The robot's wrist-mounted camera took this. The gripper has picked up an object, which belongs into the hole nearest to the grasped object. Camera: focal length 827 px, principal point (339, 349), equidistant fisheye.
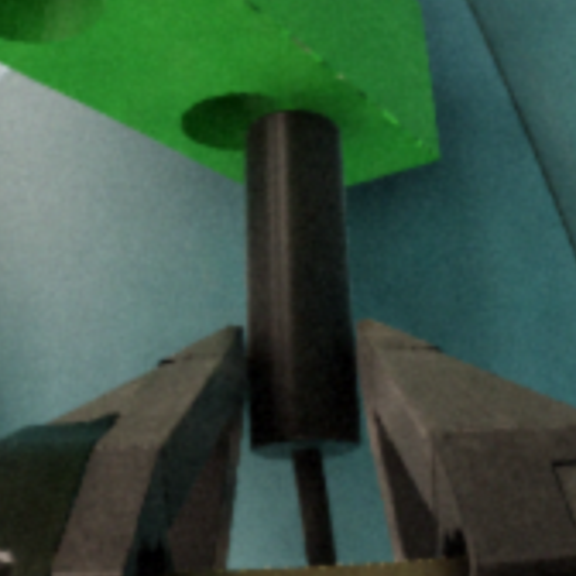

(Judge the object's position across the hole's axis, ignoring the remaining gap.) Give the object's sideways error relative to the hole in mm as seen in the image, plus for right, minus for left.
+12 mm
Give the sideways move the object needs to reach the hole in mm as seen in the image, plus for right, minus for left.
-12 mm
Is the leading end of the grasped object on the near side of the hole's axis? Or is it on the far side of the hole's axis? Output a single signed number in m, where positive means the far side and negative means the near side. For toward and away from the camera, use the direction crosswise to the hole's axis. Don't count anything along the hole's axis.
-0.001
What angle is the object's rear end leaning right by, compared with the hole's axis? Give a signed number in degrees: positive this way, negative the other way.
-1
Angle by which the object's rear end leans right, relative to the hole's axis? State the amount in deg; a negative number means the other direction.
-1
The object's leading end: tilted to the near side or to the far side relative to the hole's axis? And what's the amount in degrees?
far side, 5 deg
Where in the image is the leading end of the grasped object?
(292, 134)
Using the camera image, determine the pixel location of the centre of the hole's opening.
(240, 123)
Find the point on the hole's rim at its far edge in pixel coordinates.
(243, 150)
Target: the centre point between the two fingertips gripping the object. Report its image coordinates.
(300, 335)
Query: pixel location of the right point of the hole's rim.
(301, 121)
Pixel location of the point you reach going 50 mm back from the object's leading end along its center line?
(300, 343)
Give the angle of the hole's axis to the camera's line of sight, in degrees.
61 deg
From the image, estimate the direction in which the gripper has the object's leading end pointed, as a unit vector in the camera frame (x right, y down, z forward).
[-0.06, -0.95, 0.31]
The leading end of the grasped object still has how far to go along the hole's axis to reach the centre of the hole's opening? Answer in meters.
0.004 m
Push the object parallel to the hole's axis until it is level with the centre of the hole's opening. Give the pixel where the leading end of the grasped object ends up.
(291, 119)
